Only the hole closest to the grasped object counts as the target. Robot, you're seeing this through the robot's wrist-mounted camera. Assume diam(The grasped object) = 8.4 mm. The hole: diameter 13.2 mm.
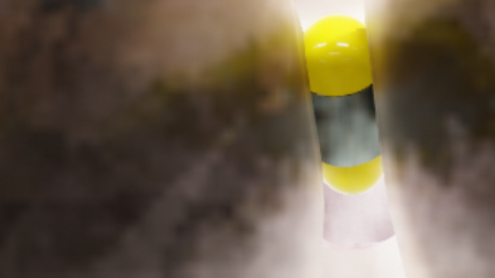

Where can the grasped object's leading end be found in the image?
(355, 185)

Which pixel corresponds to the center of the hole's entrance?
(359, 205)

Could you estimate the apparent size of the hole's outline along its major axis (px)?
110

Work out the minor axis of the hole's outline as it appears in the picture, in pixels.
77

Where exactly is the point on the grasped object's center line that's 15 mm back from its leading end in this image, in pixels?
(340, 75)

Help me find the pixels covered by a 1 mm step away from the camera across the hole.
5.9

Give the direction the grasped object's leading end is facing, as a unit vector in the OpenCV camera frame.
[0.11, 0.86, 0.49]

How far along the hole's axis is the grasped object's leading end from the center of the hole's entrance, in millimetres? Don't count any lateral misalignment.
6.1 mm

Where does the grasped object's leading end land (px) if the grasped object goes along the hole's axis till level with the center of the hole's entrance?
(360, 225)

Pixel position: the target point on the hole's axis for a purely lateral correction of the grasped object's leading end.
(354, 165)

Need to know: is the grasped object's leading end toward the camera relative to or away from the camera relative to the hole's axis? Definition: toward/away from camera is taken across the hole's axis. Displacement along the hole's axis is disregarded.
Toward

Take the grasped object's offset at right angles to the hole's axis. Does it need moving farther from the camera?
Yes.
